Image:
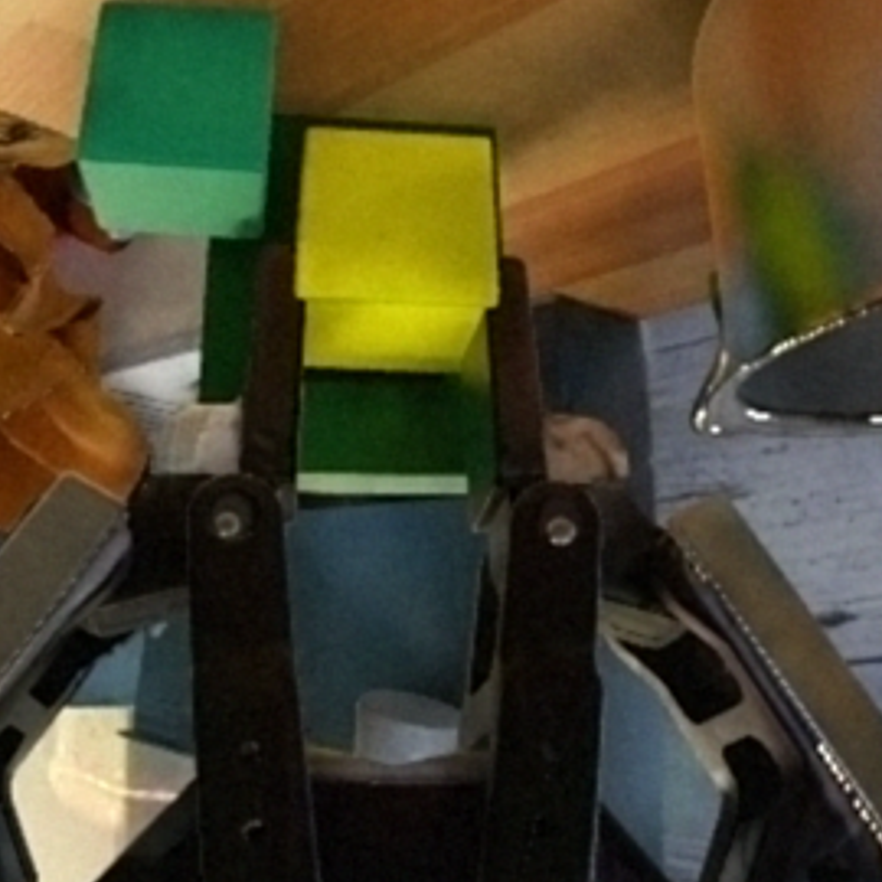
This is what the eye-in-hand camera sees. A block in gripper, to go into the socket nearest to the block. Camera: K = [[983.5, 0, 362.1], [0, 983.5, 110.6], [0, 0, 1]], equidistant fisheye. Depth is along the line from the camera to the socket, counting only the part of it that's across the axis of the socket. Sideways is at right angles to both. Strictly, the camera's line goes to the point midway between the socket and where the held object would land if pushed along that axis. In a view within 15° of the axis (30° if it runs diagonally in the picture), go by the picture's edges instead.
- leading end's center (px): (381, 292)
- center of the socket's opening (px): (377, 300)
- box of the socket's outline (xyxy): [290, 218, 463, 385]
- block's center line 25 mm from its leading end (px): (395, 225)
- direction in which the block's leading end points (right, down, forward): [-0.07, 0.57, 0.82]
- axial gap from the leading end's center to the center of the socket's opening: 6.7 mm
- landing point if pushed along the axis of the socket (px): (376, 303)
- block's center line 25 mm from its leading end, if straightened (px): (403, 241)
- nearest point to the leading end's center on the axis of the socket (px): (383, 289)
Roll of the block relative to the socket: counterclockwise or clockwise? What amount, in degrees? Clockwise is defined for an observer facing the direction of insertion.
clockwise, 1.5°
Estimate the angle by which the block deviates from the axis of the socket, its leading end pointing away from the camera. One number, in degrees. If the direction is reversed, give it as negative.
-4.5
